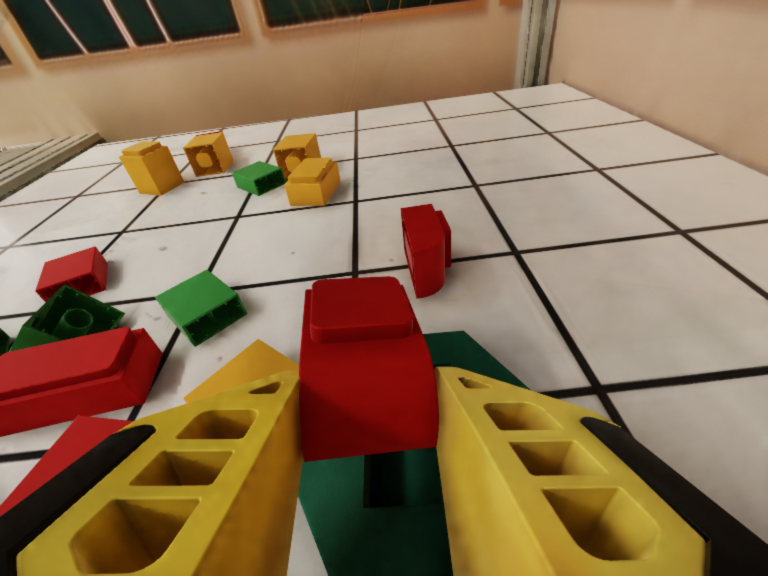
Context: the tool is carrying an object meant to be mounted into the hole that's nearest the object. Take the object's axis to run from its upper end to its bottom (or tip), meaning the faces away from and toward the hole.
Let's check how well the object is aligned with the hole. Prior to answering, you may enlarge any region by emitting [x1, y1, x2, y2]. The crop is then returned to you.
[210, 240, 530, 560]
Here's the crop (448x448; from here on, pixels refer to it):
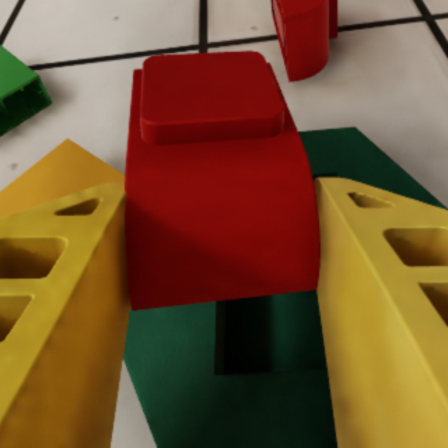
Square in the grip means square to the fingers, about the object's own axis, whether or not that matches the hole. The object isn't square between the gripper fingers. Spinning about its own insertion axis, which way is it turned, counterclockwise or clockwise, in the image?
counterclockwise
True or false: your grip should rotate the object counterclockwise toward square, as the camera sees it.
False
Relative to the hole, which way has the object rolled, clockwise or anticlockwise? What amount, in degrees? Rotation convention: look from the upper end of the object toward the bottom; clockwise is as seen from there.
8.2° anticlockwise
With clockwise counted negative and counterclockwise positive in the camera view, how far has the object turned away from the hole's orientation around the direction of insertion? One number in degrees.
+8.2°
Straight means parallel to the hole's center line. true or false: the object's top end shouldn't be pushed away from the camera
true
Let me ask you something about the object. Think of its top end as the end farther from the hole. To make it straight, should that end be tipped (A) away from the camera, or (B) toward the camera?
B
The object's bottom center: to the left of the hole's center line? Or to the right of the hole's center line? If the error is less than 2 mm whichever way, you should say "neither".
left
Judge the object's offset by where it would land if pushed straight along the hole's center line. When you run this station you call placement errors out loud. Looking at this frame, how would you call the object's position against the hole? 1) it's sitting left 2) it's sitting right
1
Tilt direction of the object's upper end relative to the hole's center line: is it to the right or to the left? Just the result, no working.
right
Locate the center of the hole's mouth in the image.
(285, 259)
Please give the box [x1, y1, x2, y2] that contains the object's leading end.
[130, 128, 318, 311]
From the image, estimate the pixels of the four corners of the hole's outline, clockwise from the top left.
(219, 182), (338, 172), (376, 366), (213, 375)
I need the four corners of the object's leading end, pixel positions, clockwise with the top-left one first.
(139, 137), (267, 128), (318, 289), (130, 311)
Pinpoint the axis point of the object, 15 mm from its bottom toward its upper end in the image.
(212, 142)
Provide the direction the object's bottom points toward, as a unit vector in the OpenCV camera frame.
[-0.02, 0.88, 0.48]
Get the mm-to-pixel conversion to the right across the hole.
4.2
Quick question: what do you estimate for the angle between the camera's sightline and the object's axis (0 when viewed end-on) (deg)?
46.8
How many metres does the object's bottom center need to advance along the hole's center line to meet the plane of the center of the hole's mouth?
0.0253 m
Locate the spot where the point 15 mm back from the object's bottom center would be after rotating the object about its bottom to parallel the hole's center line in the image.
(201, 153)
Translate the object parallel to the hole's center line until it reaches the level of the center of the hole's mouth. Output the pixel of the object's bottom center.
(229, 264)
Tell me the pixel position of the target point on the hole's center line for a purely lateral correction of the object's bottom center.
(277, 194)
